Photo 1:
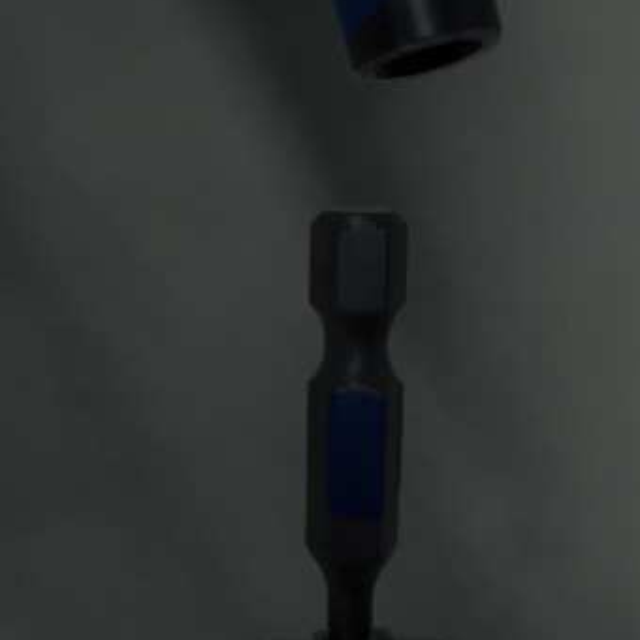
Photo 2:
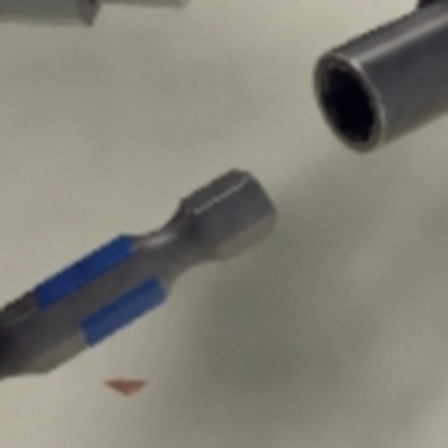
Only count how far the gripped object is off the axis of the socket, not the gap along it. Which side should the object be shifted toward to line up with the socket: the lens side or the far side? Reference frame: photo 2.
the lens side
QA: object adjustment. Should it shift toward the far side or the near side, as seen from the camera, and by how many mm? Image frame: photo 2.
Near side, 8.7 mm
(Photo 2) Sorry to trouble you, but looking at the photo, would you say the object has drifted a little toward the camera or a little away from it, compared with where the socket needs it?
away
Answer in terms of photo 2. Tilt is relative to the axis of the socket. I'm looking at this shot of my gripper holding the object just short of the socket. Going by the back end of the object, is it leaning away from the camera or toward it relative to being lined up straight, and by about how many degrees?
Away from the camera, 18°
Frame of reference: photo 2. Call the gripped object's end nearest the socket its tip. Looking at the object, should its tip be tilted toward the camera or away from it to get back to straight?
away
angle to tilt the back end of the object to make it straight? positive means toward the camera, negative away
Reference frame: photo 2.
+18°
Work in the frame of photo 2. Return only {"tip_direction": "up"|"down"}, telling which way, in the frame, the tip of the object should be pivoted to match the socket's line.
{"tip_direction": "down"}
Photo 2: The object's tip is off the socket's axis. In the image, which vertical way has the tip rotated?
Up
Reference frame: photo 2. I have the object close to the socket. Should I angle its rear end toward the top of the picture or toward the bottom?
Top
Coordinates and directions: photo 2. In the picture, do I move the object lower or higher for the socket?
Move it higher in the picture.
